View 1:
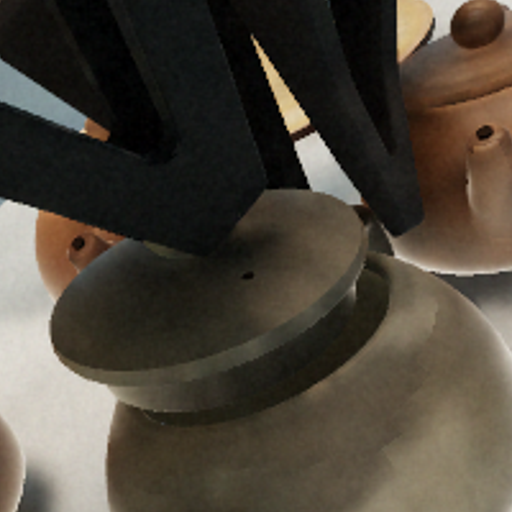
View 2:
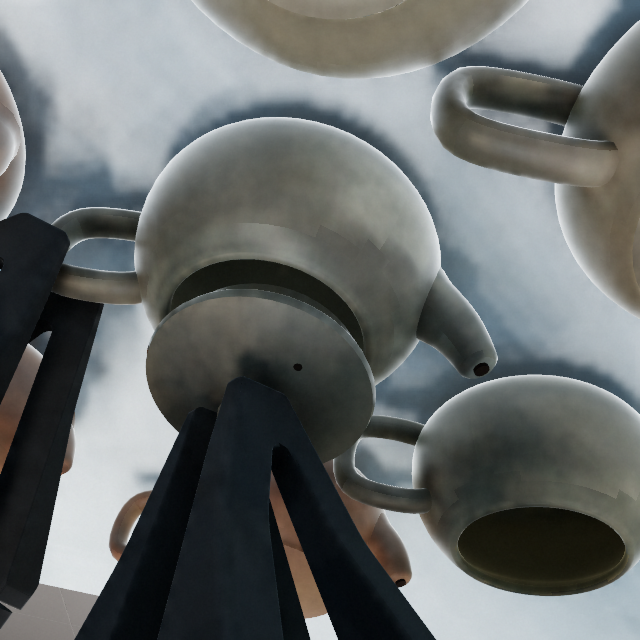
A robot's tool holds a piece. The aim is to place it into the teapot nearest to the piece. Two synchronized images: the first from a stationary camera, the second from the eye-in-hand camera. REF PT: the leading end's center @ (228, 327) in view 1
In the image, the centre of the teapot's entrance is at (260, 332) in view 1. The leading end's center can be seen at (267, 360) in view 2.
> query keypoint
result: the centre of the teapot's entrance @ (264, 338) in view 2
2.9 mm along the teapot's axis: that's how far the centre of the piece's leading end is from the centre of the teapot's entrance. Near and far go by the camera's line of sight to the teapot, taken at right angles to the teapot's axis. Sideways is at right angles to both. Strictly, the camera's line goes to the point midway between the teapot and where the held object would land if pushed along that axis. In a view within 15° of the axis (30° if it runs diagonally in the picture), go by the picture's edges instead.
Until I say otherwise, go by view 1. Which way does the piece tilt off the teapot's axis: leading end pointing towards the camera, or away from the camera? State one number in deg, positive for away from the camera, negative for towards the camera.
4
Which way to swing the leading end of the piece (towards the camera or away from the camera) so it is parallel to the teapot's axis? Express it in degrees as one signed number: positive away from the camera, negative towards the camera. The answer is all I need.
-4
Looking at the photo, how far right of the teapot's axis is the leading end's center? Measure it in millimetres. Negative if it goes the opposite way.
-4
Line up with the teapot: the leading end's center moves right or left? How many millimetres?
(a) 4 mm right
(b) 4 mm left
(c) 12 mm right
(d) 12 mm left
a
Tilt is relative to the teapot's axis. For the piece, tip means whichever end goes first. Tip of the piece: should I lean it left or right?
Right.
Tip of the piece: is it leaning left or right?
Left.
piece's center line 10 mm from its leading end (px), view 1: (206, 274)
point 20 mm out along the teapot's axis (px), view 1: (203, 224)
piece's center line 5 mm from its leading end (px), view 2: (263, 374)
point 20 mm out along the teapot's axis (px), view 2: (243, 404)
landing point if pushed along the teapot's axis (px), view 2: (270, 351)
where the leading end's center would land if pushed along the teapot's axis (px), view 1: (236, 341)
